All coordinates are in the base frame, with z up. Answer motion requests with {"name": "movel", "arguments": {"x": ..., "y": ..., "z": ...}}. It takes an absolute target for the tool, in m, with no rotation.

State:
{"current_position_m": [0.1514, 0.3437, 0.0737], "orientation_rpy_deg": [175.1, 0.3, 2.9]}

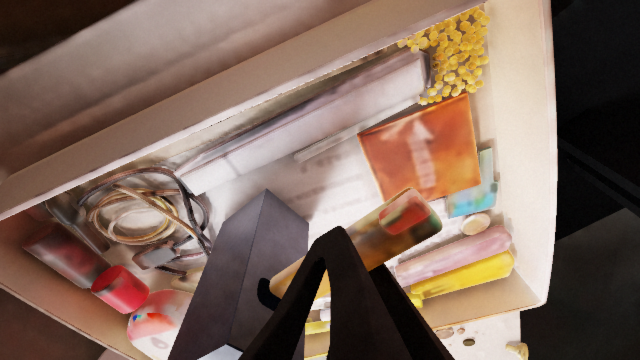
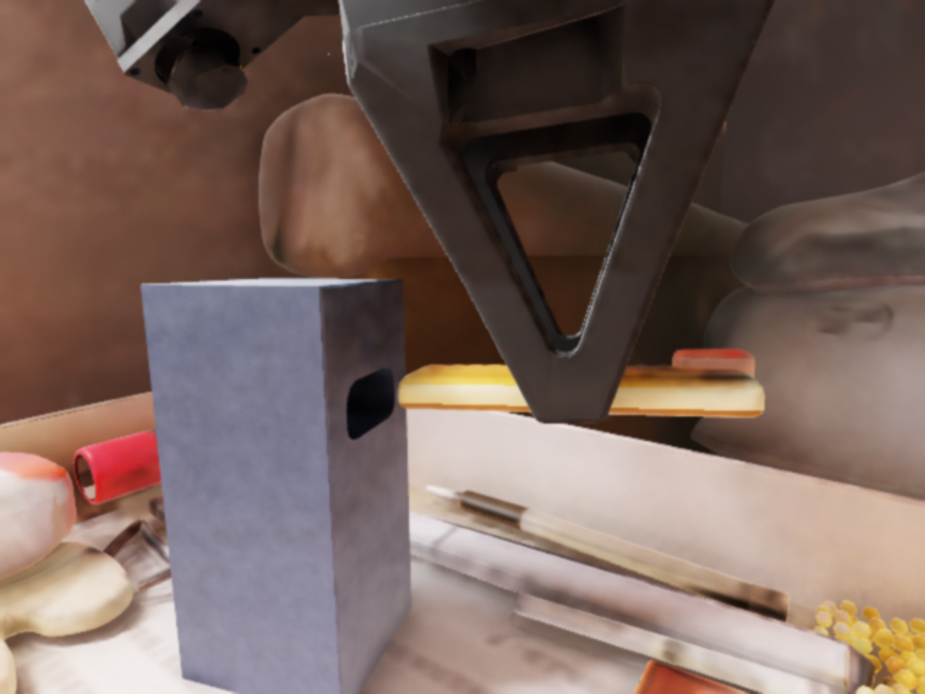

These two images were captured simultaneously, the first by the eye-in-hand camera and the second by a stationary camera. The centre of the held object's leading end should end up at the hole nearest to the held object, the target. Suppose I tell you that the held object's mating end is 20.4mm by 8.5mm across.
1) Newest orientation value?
[175.1, 0.3, 2.9]

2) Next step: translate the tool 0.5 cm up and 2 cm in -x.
{"name": "movel", "arguments": {"x": 0.1314, "y": 0.3437, "z": 0.0787}}
